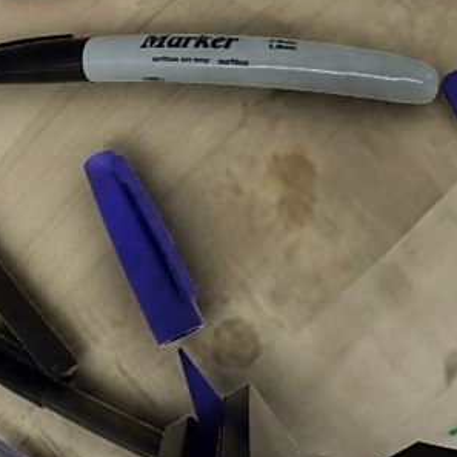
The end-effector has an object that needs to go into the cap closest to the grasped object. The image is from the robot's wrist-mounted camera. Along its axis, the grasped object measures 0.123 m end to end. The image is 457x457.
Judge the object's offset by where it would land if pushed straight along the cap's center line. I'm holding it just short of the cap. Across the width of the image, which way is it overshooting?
To the left.
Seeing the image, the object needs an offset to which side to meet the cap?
The right
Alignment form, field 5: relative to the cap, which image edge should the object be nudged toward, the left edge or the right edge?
Right edge
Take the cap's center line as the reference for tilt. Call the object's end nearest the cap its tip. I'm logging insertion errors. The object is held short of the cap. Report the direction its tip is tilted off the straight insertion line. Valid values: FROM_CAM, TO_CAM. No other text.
FROM_CAM
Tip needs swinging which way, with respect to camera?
Toward the camera.
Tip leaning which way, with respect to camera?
Away from the camera.
